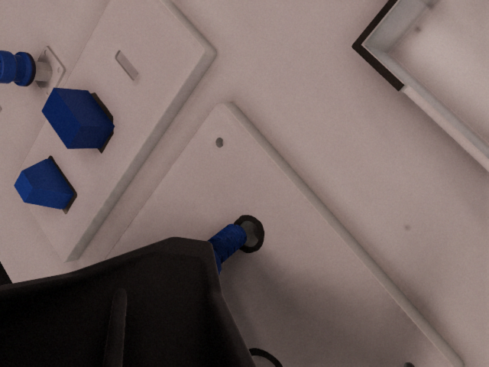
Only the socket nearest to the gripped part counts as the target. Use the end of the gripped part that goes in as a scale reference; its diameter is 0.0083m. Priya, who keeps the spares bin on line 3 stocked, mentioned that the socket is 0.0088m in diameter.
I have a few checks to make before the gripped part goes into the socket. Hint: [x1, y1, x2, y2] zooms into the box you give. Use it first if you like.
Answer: [180, 200, 280, 300]
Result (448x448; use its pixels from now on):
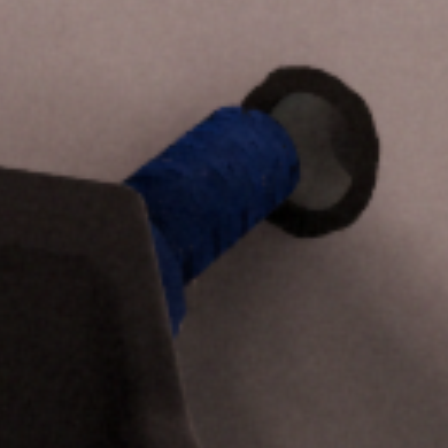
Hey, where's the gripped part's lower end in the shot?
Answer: (249, 155)
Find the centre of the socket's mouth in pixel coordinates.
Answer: (304, 152)
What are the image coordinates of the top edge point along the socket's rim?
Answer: (288, 93)
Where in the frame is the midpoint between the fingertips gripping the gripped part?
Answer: (17, 282)
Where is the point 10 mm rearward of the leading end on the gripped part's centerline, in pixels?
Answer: (180, 212)
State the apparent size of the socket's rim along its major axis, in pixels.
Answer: 121
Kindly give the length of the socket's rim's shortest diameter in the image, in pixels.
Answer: 98
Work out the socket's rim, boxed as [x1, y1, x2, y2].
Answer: [256, 92, 355, 211]
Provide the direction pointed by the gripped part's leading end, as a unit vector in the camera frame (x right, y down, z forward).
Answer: [0.47, -0.31, 0.83]
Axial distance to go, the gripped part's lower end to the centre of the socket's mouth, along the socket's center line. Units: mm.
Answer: 2 mm
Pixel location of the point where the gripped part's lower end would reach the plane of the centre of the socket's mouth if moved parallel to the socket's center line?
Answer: (268, 150)
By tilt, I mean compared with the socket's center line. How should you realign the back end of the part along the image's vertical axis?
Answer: Tilt it up
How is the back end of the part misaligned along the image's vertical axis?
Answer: Tilted down
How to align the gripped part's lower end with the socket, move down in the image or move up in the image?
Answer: down
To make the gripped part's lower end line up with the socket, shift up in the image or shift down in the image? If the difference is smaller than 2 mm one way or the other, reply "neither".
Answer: neither
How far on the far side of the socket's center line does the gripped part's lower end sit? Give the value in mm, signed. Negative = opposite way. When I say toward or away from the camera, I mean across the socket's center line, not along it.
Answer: 3
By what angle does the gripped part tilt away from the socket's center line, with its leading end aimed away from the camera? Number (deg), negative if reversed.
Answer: 1
